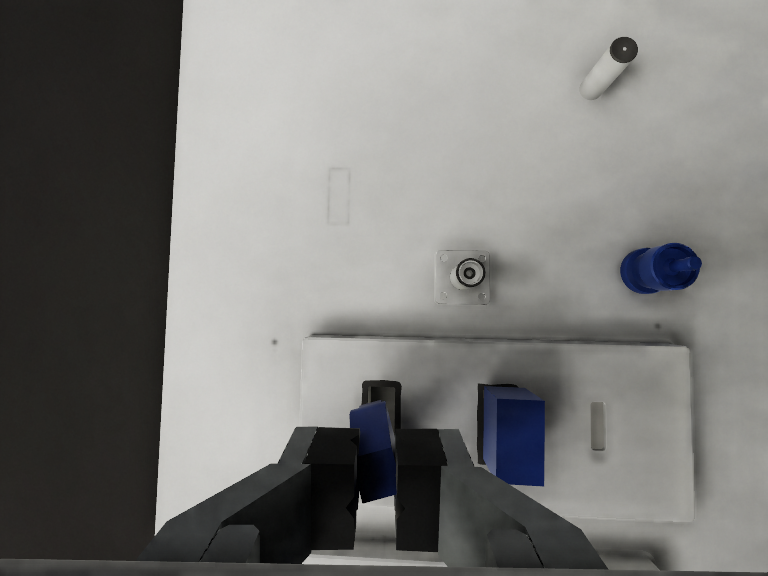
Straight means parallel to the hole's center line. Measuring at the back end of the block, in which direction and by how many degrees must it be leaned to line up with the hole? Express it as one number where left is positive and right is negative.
+3.4°

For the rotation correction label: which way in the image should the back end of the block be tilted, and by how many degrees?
Left, 3.4°

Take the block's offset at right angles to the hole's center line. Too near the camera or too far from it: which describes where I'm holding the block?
Too far from it.

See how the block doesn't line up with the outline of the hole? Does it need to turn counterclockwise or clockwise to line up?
clockwise

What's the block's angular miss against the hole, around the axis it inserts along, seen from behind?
16.0 degrees counterclockwise

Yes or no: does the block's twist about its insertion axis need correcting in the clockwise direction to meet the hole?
Yes

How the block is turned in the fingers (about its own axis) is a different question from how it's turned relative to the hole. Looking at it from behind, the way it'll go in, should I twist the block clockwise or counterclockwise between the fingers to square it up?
clockwise

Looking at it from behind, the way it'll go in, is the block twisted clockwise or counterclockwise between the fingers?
counterclockwise
